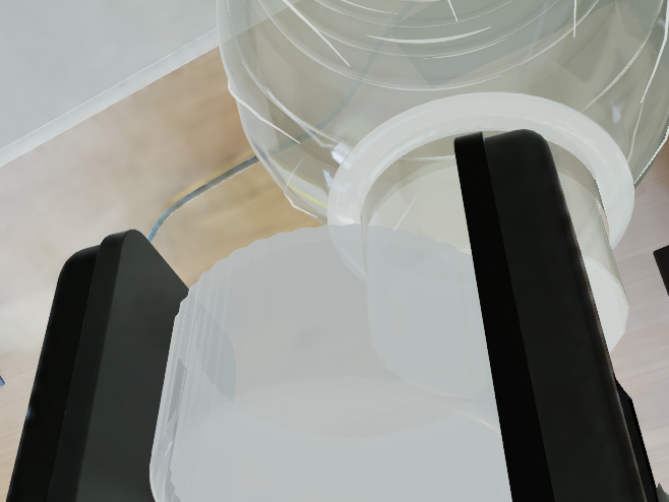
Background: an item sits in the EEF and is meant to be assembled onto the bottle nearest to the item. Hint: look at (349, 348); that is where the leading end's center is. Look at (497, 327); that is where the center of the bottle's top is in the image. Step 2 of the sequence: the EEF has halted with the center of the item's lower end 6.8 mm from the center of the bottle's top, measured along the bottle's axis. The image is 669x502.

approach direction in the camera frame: [0.01, -0.64, 0.77]
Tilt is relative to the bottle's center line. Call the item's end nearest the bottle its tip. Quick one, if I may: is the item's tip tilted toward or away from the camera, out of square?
Away
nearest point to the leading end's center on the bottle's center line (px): (507, 392)
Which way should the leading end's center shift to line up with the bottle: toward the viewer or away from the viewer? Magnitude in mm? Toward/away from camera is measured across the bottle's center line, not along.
7.8 mm away
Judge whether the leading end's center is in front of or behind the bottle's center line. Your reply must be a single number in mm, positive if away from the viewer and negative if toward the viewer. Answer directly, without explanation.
-7.8
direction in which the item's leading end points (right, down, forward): [0.02, -0.61, 0.80]
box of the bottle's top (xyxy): [370, 241, 629, 400]
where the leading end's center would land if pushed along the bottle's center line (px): (349, 284)
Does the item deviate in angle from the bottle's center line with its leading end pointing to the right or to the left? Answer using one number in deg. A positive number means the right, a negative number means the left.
0
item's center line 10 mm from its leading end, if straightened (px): (350, 461)
